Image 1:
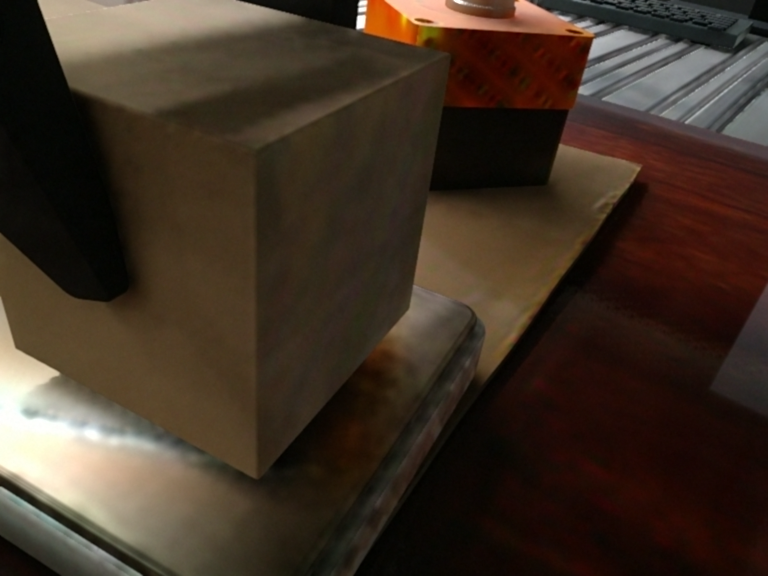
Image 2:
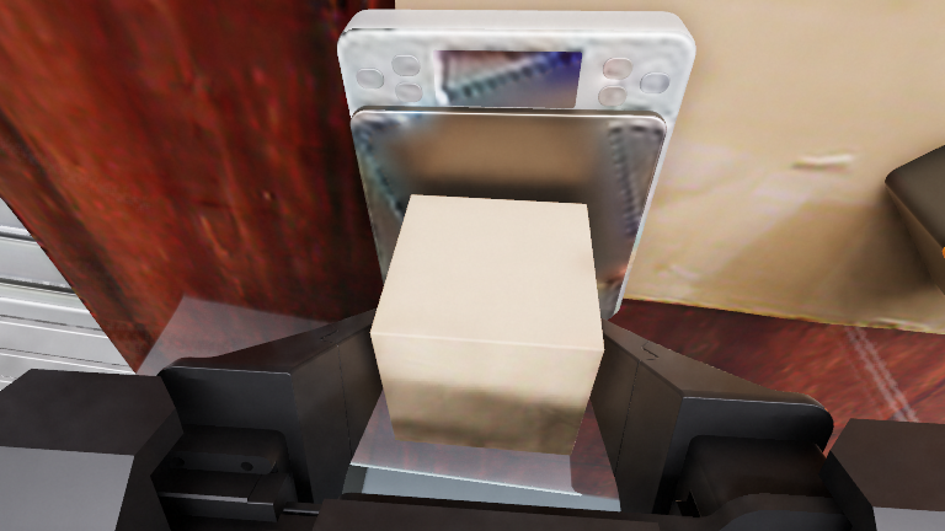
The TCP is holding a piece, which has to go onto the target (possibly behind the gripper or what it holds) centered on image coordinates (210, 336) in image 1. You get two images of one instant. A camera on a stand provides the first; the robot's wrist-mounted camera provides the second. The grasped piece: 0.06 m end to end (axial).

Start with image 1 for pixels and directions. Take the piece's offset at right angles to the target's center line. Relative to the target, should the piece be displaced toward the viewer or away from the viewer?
Away from the viewer

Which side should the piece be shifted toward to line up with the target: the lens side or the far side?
the far side

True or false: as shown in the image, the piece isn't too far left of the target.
True

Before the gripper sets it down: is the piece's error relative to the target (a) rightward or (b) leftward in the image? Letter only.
a
